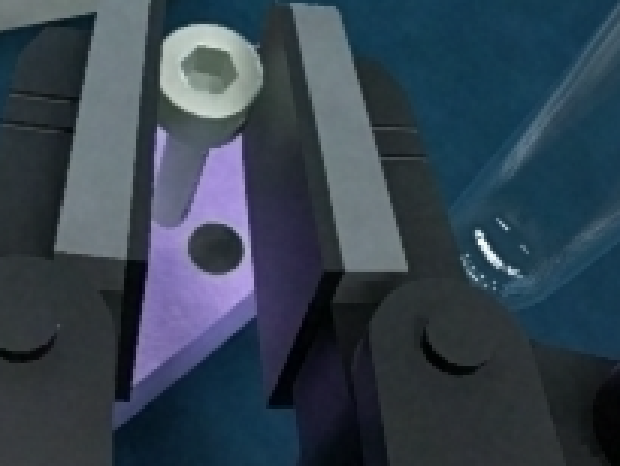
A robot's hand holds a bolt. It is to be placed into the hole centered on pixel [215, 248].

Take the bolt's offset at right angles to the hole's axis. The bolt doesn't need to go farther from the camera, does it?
Yes, it does.
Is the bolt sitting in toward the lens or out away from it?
in
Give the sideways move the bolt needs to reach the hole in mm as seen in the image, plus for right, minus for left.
+9 mm
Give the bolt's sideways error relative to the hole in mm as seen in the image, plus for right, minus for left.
-9 mm
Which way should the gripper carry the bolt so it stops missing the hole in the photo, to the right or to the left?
It should carry it to the right.
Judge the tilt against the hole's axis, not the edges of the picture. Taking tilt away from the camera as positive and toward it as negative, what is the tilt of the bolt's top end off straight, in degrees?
-4°
